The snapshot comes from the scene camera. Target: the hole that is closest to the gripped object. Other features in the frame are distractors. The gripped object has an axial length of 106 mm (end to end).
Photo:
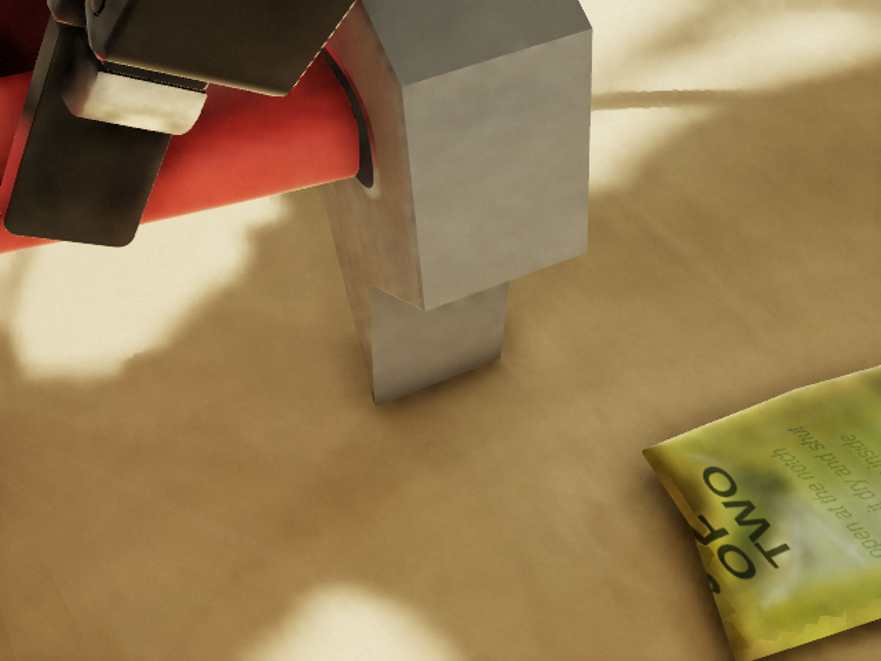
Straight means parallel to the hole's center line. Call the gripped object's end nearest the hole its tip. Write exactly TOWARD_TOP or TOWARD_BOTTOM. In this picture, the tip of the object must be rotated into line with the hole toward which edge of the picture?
TOWARD_TOP
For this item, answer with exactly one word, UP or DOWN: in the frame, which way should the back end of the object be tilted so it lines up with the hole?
DOWN
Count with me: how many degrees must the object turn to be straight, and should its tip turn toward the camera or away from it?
4 degrees, toward the camera.
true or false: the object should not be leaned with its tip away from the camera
true
